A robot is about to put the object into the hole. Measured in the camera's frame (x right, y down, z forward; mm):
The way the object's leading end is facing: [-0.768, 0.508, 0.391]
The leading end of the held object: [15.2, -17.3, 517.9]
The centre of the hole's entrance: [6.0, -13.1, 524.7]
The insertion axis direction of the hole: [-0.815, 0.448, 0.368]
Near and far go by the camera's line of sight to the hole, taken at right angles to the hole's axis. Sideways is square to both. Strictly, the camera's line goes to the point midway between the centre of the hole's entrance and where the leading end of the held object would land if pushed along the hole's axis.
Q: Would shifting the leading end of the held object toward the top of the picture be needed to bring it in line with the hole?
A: Yes

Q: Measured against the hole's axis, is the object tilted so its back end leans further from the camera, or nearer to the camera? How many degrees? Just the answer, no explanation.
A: 1° nearer

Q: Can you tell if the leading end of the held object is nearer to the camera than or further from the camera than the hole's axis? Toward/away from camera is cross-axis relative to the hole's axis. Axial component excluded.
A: Nearer

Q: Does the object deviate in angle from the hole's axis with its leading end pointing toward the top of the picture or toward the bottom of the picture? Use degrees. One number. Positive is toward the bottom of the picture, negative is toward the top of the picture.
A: +4
